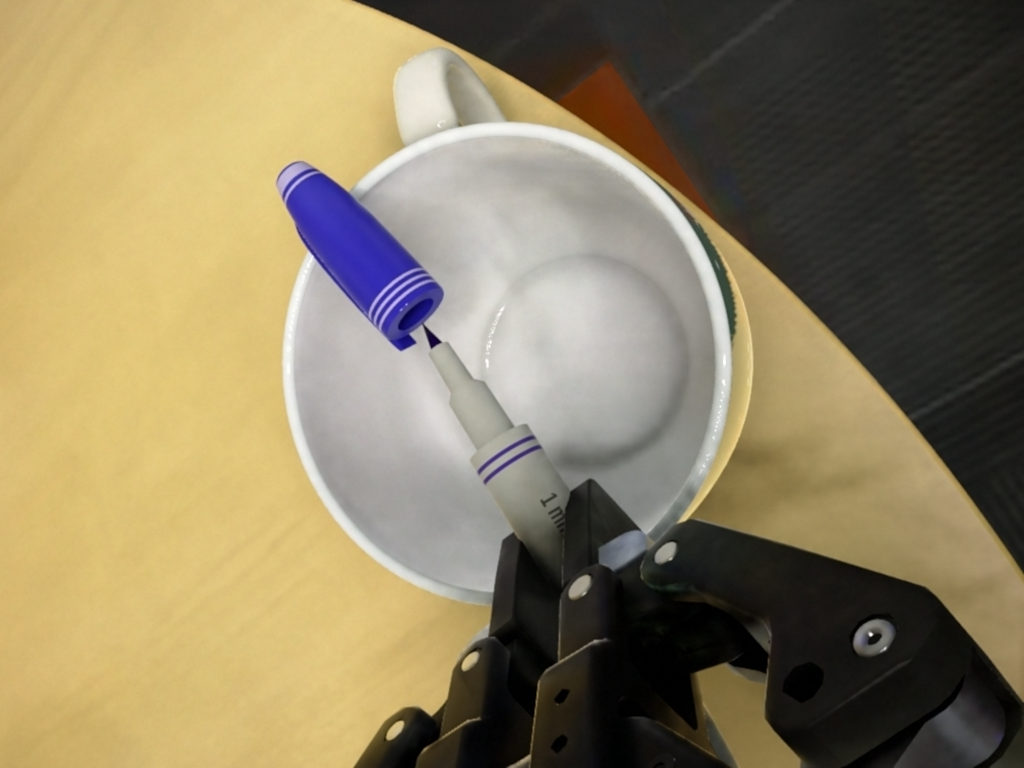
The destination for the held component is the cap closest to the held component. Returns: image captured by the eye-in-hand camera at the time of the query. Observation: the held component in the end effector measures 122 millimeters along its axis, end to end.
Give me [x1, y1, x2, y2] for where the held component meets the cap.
[380, 260, 520, 400]
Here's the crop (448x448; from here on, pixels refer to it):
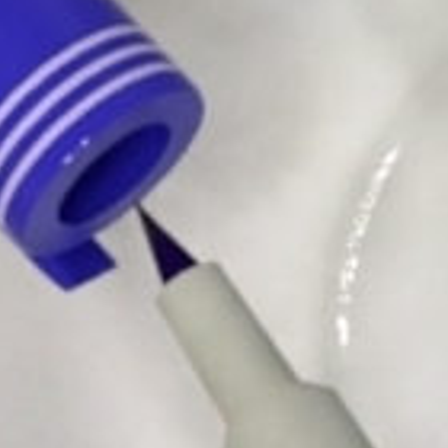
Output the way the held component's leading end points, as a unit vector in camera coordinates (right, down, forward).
[-0.54, -0.81, 0.22]
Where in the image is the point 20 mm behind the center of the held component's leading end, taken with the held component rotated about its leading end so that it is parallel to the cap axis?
(305, 391)
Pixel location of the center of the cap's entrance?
(114, 174)
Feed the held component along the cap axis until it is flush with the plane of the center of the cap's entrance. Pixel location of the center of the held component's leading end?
(108, 170)
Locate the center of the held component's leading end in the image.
(132, 197)
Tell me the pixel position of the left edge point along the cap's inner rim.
(59, 222)
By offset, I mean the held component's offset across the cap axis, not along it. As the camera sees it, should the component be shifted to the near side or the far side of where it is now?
the far side
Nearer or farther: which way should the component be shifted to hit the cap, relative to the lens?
Farther
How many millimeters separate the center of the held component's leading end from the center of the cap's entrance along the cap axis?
2.8 mm
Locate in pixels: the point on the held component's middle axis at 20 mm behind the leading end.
(272, 415)
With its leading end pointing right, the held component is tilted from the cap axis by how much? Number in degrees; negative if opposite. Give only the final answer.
8.7
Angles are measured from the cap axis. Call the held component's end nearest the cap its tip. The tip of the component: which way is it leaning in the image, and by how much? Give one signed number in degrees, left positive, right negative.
-8.7°
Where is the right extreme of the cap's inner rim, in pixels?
(169, 125)
